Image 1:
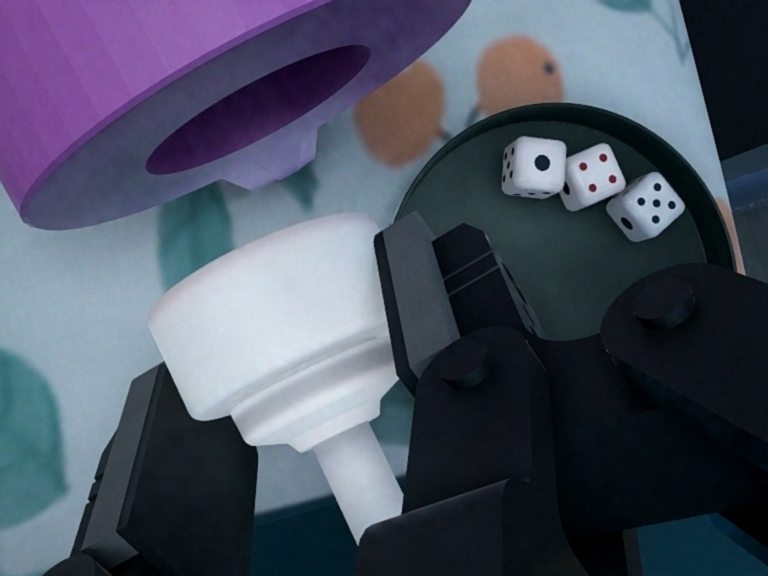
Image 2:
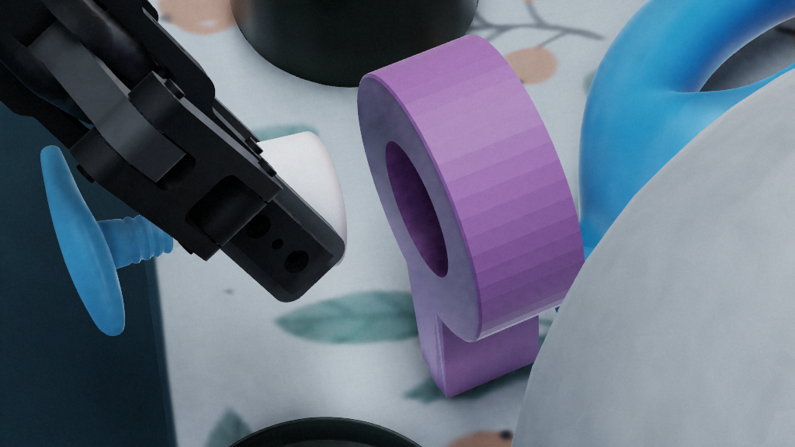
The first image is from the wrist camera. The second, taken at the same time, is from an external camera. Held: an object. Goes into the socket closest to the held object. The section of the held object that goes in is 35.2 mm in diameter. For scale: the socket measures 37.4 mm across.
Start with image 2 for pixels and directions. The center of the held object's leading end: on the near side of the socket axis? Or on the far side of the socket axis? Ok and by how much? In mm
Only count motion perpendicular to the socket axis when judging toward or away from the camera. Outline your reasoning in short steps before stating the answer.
Image 2: leading end at (322, 198), socket at (416, 209)
Image 1: leading end at (262, 271), socket at (260, 112)
Let g be the gap along the axis, d the offset away from image 2's camera, and s the offset downward in image 2
s ≈ -11.5 mm
In image 2 it looks 21.1 mm out along the axis: 0.97 g + 0.23 d = 21.1
In image 1 it looks -10.6 mm across the axis (right is positive): -0.64 d + 0.76 s = -10.6
Solving: g = 21.1 mm, d = 2.9 mm
Answer: far side, 2.9 mm
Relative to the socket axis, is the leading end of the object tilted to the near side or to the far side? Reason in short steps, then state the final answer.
If it were straight, the object would be seen about 79° from end-on
It's seen about 72° from end-on
Its tail end leans 79 - 72 = 7° to the near side, so its leading end points to the far side
Answer: far side
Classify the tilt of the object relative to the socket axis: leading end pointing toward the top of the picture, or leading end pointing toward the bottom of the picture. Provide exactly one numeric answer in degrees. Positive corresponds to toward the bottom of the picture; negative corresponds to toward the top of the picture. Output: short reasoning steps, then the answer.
Leading end at (322, 198)
50 mm back along its center line: (135, 240)
If it were straight, that would be at (140, 271)
The difference has a component of 30.1 px toward the top of the picture
At about 4.01 px/mm, that's 30.1 / 4.01 = 7.5 mm
Its tail end leans asin(7.5 / 50) = 9° that way, so its leading end points toward the bottom of the picture
Answer: 9
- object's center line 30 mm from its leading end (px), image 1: (354, 462)
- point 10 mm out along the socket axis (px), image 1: (292, 172)
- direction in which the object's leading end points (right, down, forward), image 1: [-0.44, -0.88, 0.16]
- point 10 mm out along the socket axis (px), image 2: (380, 223)
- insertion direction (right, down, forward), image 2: [0.90, -0.37, 0.22]
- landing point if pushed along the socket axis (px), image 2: (397, 168)
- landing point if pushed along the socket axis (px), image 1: (191, 141)
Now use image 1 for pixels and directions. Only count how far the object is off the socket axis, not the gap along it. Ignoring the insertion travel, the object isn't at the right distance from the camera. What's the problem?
It's too close to the camera.
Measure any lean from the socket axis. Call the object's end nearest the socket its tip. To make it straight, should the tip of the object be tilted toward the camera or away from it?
The tip should be tilted 11° toward the camera.
